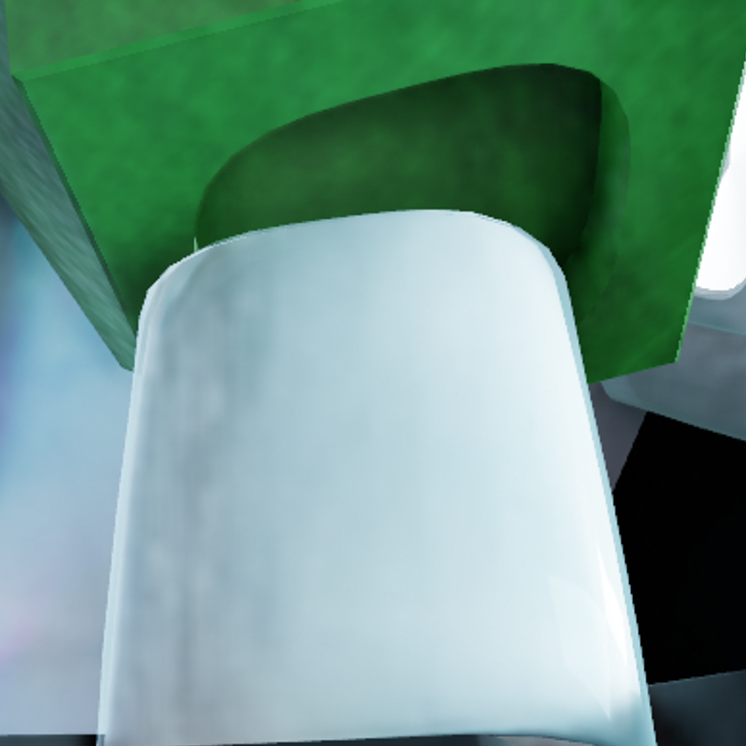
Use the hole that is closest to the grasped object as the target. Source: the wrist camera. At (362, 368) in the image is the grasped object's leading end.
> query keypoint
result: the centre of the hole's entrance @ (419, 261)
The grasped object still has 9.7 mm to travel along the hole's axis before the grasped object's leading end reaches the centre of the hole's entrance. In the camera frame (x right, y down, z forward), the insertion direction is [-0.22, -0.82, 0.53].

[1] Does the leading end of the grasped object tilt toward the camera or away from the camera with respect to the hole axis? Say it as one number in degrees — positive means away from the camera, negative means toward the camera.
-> 8

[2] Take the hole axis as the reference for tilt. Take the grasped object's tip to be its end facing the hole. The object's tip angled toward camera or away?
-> away

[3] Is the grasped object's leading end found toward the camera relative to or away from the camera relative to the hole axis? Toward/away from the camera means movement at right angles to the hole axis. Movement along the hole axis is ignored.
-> Away

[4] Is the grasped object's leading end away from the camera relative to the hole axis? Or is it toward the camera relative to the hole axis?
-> Away

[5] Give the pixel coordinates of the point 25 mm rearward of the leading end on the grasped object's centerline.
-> (367, 475)

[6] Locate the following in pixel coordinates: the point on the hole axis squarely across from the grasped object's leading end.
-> (433, 301)

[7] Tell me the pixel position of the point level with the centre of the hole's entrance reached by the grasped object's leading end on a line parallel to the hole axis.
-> (351, 329)
